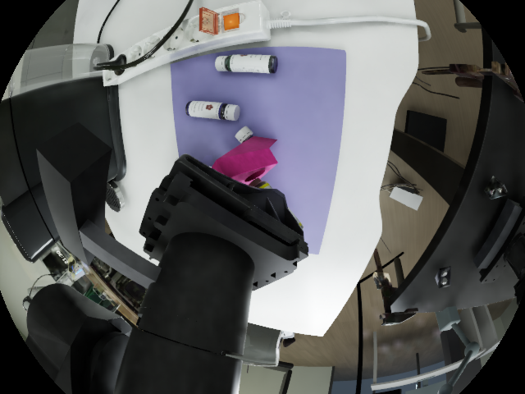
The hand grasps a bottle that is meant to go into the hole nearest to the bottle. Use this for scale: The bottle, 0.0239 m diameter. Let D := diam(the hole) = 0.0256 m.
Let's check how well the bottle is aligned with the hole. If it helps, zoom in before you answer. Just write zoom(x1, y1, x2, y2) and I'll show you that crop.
zoom(190, 120, 290, 220)
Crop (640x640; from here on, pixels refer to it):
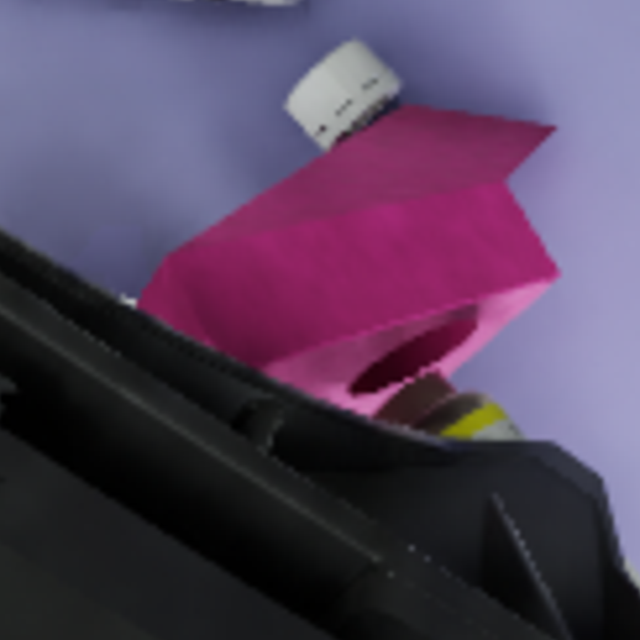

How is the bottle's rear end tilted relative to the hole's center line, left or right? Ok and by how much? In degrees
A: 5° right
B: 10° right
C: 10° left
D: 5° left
B

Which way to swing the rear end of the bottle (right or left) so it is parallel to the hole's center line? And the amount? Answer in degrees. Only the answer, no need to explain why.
Left, 10°

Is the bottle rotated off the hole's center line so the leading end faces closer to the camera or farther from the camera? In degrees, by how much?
Farther, 3°

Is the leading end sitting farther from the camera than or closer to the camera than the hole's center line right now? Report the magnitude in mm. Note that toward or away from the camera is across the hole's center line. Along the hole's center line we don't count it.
Unclear from this view: somewhere between 19.0 mm closer and 2.0 mm closer. A closer look or another angle would help.

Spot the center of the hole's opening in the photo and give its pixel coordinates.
[413, 358]

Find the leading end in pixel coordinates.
[402, 401]

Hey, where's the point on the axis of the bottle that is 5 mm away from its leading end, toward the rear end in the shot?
[421, 423]

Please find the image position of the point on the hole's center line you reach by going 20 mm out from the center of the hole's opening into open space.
[469, 458]

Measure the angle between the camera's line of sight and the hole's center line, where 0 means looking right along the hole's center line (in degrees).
77°

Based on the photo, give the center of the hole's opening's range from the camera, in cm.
21.2 cm

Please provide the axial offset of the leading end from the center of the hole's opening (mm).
6.9 mm

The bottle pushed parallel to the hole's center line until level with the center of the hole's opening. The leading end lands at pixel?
[383, 365]

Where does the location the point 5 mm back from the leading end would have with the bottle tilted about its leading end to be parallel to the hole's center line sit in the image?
[417, 426]

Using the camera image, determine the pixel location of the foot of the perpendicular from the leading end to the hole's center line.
[432, 392]
